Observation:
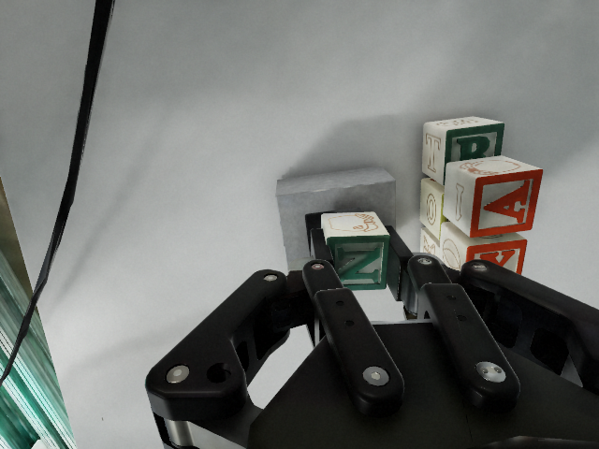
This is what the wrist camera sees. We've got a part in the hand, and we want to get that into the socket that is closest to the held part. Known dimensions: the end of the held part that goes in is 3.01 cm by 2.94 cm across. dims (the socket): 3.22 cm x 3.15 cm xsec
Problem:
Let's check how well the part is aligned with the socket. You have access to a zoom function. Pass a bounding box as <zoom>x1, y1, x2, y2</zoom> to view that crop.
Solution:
<zoom>270, 160, 410, 300</zoom>
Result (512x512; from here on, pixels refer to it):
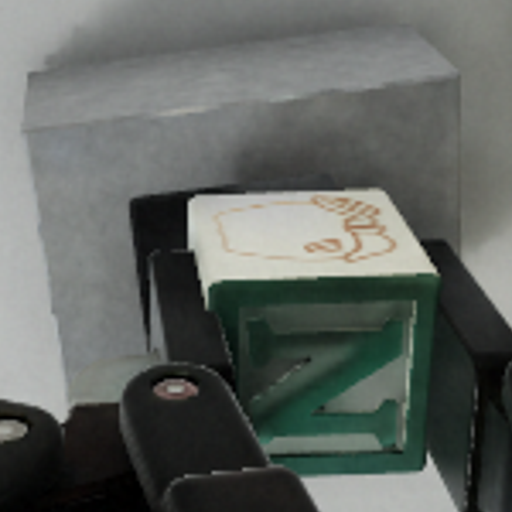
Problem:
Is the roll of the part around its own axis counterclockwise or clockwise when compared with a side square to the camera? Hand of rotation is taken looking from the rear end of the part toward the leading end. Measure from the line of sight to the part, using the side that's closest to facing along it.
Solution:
Clockwise
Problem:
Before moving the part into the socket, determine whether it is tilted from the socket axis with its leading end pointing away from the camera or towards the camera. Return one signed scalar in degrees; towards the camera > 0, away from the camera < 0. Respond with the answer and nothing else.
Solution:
0
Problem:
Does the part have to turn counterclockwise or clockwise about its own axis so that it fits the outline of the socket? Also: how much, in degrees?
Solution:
Counterclockwise, 5 degrees
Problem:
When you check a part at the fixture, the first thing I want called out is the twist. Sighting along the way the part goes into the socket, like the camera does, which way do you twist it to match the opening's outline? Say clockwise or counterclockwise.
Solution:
counterclockwise
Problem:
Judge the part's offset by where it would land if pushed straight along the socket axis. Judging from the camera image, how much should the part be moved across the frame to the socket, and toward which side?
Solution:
6.5 mm toward the left
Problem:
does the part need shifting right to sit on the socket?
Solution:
no
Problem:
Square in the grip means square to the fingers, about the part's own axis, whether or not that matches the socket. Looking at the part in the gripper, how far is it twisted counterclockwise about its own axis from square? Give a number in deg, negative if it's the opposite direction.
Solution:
0
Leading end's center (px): [284, 281]
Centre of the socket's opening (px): [239, 279]
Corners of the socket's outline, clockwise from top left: [127, 197], [334, 171], [343, 355], [151, 379]
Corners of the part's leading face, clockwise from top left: [187, 193], [386, 185], [374, 362], [188, 370]
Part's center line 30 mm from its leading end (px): [321, 382]
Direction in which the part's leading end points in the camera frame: [-0.03, -0.40, 0.92]
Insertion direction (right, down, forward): [-0.03, -0.40, 0.91]
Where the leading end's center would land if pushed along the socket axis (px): [278, 266]
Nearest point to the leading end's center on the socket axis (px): [243, 294]
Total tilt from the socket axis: 0 degrees
